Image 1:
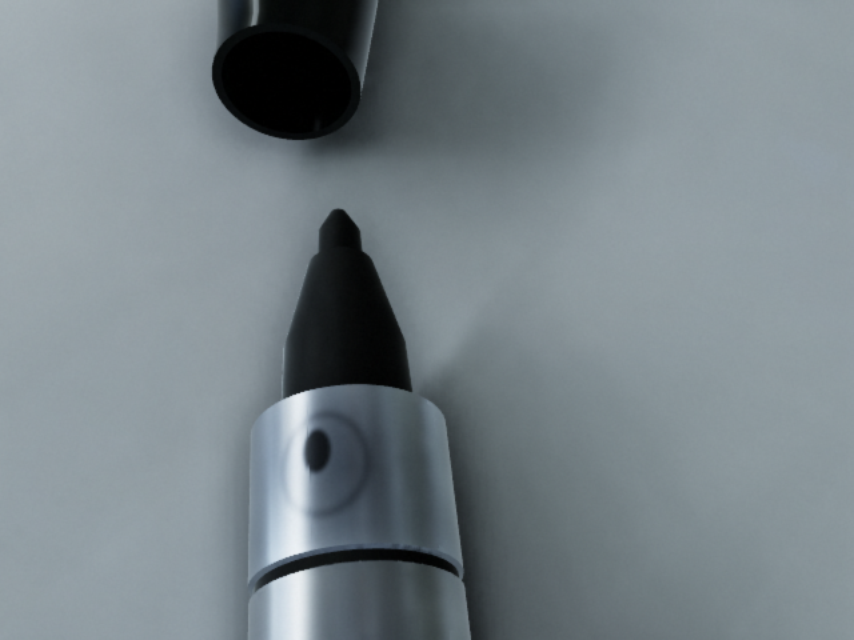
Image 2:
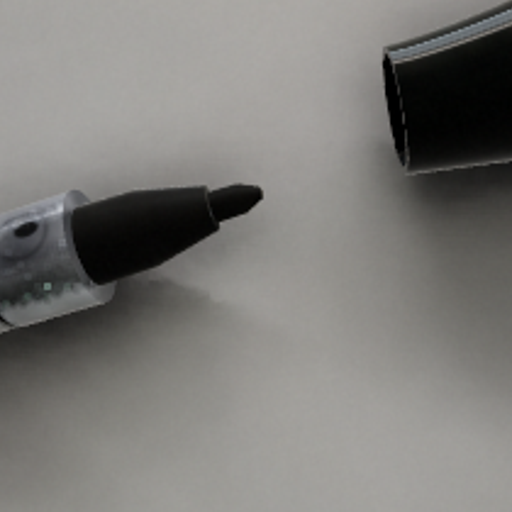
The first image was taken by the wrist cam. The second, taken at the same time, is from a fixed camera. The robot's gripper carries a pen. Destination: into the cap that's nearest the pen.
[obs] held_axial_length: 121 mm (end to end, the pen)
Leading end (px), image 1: (337, 211)
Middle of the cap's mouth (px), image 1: (286, 85)
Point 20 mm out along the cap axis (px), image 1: (260, 228)
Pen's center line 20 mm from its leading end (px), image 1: (347, 393)
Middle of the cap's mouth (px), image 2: (394, 111)
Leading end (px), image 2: (263, 191)
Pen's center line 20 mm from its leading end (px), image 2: (117, 237)
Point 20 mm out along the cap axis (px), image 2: (233, 143)
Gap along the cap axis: 0.0172 m
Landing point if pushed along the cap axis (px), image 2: (405, 165)
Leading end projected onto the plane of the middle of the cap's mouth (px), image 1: (352, 90)
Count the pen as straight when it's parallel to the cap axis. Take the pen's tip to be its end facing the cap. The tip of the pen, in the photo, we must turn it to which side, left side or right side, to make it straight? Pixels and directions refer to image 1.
right
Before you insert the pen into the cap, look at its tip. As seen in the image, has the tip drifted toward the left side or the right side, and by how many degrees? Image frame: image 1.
The left side, 7 degrees
